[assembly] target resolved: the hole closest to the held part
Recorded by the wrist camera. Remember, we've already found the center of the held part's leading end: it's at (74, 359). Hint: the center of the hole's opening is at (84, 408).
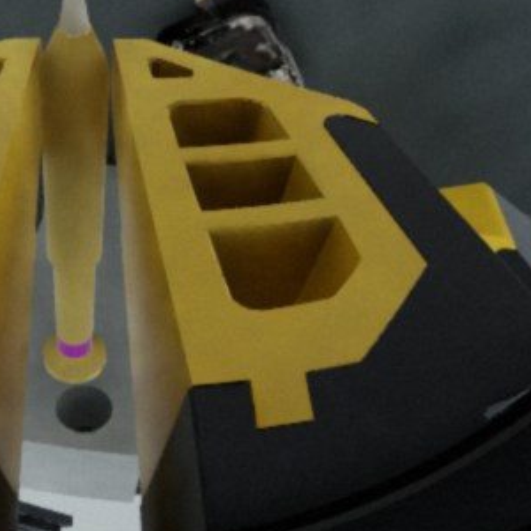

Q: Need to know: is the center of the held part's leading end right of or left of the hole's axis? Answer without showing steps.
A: Left

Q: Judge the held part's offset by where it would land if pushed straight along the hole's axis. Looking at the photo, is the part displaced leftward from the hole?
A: Yes

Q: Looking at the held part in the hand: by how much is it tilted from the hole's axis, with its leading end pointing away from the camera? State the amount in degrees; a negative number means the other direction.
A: 1

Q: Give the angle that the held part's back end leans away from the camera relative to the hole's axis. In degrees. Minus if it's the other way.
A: -1

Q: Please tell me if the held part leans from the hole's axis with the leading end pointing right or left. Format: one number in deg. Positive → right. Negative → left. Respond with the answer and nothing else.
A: -1

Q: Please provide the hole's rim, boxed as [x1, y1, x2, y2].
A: [55, 385, 112, 432]

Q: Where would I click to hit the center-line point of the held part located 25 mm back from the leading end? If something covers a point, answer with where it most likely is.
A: (74, 312)

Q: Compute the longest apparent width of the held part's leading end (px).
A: 62

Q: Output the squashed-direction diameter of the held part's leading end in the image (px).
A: 51

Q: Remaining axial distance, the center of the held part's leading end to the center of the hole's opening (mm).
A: 33.8 mm

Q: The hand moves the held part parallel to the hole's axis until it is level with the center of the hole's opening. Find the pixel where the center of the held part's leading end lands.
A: (76, 408)
